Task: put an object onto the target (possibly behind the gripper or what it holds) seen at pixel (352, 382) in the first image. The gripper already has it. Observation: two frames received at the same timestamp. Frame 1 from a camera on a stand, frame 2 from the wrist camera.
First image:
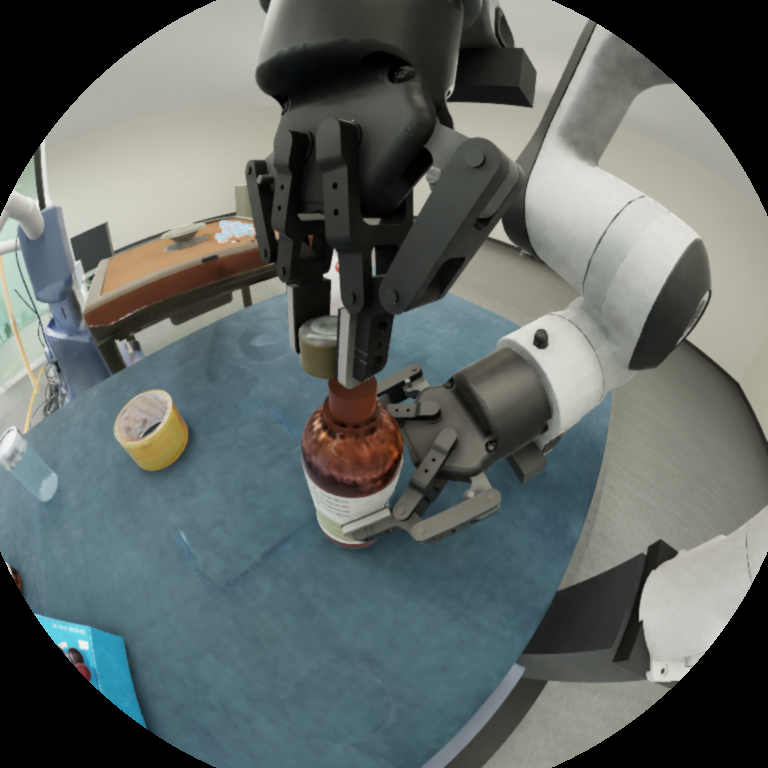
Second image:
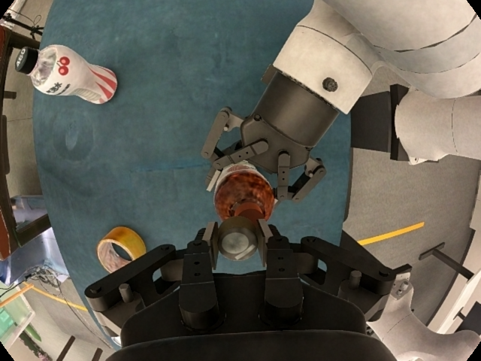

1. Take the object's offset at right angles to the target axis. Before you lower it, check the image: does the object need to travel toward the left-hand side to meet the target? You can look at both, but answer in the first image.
No
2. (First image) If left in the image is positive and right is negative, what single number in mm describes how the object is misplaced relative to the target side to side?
+10.9 mm
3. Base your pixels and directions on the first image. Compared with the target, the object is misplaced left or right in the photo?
Left
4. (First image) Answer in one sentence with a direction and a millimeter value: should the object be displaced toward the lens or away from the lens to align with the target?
It should be displaced 6.0 mm toward the lens.
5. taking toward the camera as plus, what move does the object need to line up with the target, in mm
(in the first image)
+6.0 mm
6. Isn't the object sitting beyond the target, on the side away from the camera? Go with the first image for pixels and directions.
Yes
